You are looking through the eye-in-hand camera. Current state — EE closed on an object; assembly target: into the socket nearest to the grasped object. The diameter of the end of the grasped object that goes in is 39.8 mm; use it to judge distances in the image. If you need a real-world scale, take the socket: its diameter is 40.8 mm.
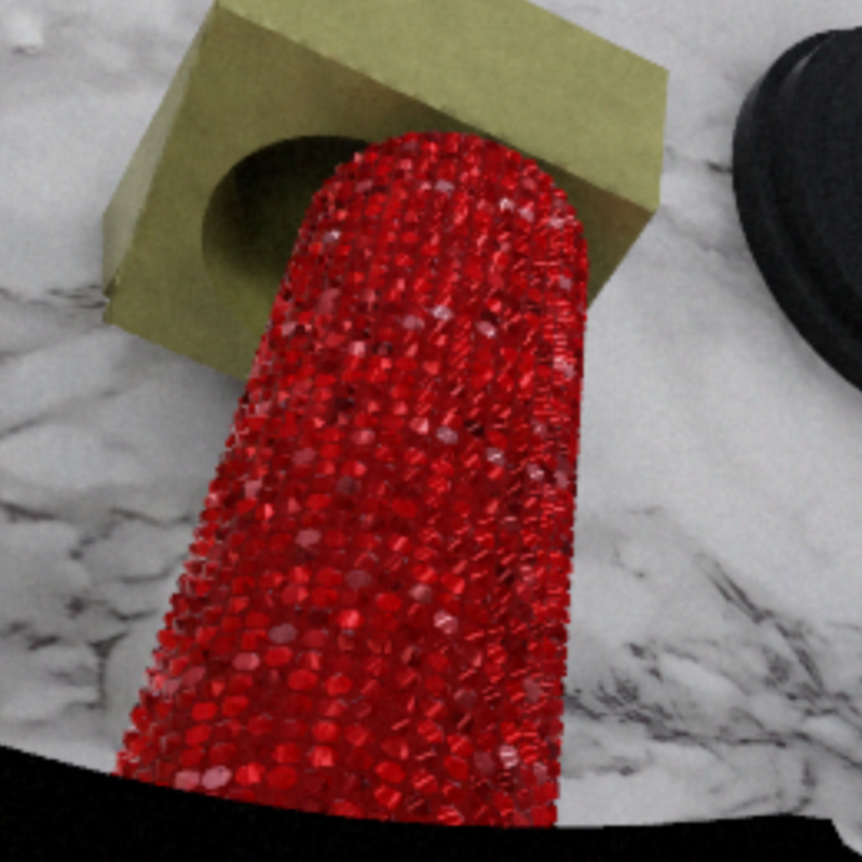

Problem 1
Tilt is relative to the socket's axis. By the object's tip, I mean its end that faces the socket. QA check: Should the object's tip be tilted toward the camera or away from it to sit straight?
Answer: The tip should be tilted 5° toward the camera.
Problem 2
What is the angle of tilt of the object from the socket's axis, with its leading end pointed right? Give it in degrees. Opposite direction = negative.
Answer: -1
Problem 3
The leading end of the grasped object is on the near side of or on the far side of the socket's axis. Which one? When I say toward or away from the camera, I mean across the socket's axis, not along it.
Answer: Near side
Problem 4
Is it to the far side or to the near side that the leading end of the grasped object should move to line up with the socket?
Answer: Far side
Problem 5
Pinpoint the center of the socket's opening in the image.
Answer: [340, 261]
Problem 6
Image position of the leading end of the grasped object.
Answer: [445, 253]
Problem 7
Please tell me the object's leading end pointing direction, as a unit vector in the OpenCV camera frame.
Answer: [0.13, -0.67, 0.73]
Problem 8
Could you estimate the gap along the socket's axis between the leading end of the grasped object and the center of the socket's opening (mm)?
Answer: 3.8
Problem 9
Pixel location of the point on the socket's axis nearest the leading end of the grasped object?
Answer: [335, 277]
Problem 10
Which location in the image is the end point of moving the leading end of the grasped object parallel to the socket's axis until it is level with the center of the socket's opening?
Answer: [448, 237]
